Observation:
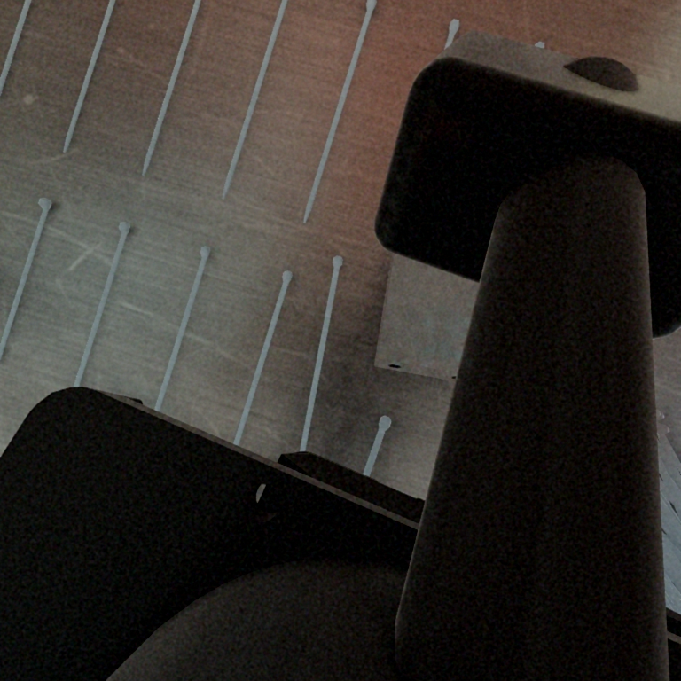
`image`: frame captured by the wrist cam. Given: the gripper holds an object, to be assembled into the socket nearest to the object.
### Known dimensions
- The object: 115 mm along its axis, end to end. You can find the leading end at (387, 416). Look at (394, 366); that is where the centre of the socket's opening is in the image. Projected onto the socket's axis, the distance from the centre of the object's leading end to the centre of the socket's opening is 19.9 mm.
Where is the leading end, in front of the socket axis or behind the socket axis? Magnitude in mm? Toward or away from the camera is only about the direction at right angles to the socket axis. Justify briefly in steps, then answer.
Leading end at (387, 416), socket at (394, 366)
Gap along the axis ≈ 19.9 mm
Pushed straight in, it lands at (393, 369)
Its miss has a component of 3.5 px away from the viewer
Scale that way ≈ 0.58 px/mm
Offset = 3.5 / 0.58 = 6.0 mm
Answer: 6.0 mm behind
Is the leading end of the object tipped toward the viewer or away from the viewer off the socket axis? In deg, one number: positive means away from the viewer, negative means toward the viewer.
4
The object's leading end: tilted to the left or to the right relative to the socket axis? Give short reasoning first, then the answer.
Leading end at (387, 416)
20 mm back along its center line: (370, 464)
If it were straight, that would be at (379, 467)
The difference has a component of 9.9 px to the left
At about 2.58 px/mm, that's 9.9 / 2.58 = 3.8 mm
Its back end leans asin(3.8 / 20) = 11° that way, so its leading end points to the right
Answer: Right
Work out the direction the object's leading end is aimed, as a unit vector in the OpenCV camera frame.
[0.37, -0.87, 0.32]
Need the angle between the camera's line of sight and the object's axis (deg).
80
